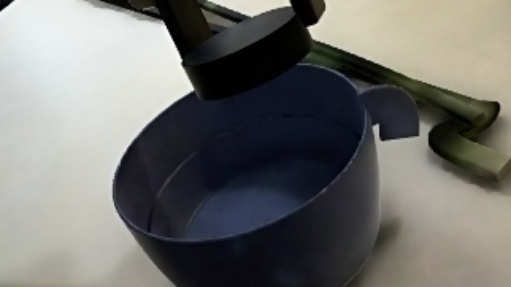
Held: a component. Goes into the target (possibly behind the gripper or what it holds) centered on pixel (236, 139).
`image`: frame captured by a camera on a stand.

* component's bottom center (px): (255, 68)
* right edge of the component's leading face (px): (312, 40)
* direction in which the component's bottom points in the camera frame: [0.42, 0.87, 0.24]
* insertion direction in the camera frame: [0.32, 0.82, 0.47]
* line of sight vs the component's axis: 75°
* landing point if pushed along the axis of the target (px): (274, 119)
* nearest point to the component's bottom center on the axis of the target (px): (215, 89)

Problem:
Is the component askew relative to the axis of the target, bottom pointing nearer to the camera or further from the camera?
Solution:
nearer

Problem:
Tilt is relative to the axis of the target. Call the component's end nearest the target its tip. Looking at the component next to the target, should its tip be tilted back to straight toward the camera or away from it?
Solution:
Its tip should be tilted back away from the camera.

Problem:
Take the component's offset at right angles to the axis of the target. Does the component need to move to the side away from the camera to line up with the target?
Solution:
No

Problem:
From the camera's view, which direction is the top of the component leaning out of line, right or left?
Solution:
Left

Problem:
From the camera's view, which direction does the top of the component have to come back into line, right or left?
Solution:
Right
